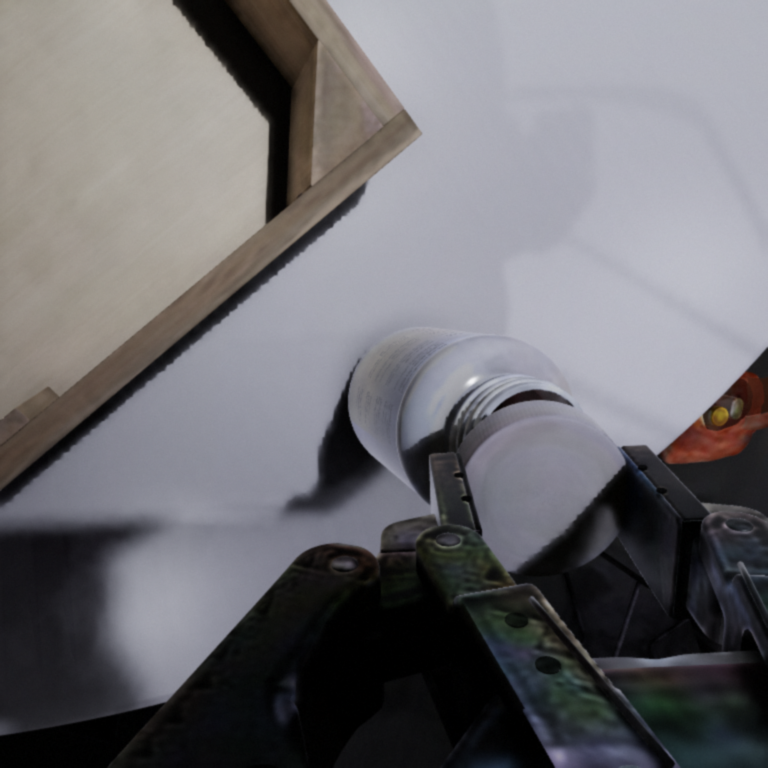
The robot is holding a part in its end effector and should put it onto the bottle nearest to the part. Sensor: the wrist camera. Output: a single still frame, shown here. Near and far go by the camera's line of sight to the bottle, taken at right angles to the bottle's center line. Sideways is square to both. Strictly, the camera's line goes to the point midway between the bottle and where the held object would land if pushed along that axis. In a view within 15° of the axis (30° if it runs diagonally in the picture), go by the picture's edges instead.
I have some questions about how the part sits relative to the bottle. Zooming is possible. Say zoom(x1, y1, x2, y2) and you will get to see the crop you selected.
zoom(280, 290, 640, 650)
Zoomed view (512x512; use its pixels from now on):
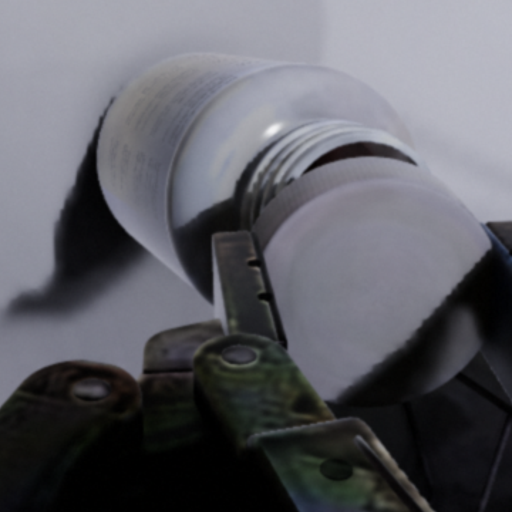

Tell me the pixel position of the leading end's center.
(360, 269)

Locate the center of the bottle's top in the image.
(360, 226)

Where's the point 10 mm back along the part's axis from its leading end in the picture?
(374, 296)

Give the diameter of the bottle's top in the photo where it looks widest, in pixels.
192 px

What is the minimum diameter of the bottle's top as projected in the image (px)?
167 px

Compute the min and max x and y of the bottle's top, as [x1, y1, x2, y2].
[273, 133, 443, 318]

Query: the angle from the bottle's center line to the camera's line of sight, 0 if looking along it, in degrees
30°

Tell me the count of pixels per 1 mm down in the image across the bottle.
5.5

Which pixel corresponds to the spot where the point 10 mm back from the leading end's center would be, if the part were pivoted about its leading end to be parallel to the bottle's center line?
(390, 285)

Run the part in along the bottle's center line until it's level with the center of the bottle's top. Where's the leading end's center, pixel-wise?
(325, 251)

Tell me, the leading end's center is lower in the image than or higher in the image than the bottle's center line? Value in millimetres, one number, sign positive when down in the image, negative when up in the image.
6.8

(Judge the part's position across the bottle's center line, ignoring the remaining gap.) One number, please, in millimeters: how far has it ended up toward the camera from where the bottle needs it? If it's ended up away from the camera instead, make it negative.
+4.2 mm

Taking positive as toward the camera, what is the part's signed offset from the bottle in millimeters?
+4.2 mm

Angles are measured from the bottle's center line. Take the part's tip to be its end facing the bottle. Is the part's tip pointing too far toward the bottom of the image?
No

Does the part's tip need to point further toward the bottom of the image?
Yes

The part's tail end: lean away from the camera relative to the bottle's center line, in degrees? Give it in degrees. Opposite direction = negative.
-9
